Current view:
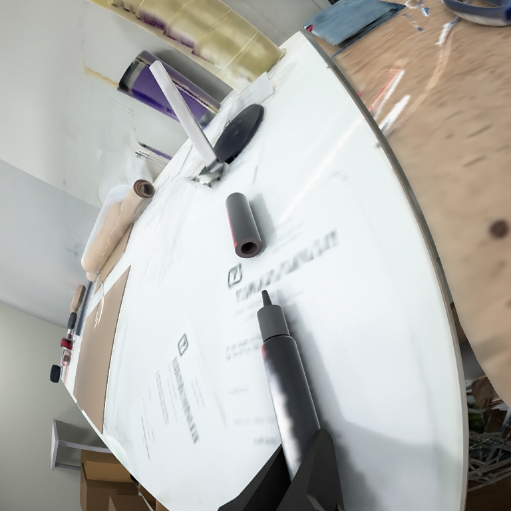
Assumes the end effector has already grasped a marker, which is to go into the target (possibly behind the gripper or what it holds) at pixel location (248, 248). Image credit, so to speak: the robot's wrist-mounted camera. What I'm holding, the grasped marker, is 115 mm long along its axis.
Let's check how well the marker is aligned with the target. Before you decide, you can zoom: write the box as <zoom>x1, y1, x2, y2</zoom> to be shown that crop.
<zoom>170, 220, 310, 360</zoom>
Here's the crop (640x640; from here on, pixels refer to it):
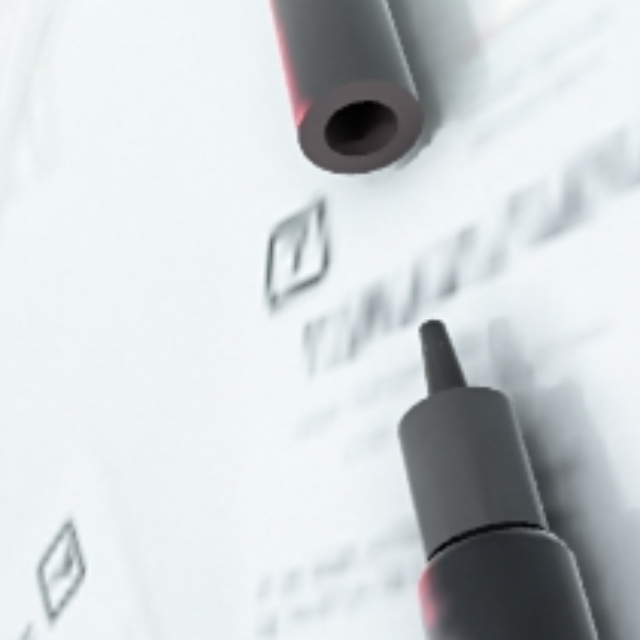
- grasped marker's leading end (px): [431, 326]
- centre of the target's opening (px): [361, 129]
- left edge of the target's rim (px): [324, 139]
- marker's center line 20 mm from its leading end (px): [472, 487]
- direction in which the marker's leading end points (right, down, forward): [-0.17, -0.67, 0.72]
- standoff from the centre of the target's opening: 28.8 mm
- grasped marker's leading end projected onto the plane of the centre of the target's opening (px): [377, 136]
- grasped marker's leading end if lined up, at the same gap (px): [413, 319]

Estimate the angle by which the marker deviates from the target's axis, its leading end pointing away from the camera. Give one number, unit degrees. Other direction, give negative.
2.9

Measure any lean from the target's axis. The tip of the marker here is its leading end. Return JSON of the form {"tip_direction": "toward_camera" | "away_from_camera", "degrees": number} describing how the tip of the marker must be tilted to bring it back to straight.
{"tip_direction": "toward_camera", "degrees": 2.9}

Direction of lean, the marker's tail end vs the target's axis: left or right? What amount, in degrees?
1.3° left

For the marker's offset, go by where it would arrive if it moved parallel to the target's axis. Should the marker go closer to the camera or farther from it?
Closer

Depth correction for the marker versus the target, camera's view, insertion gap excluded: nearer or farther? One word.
nearer
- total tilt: 3.2°
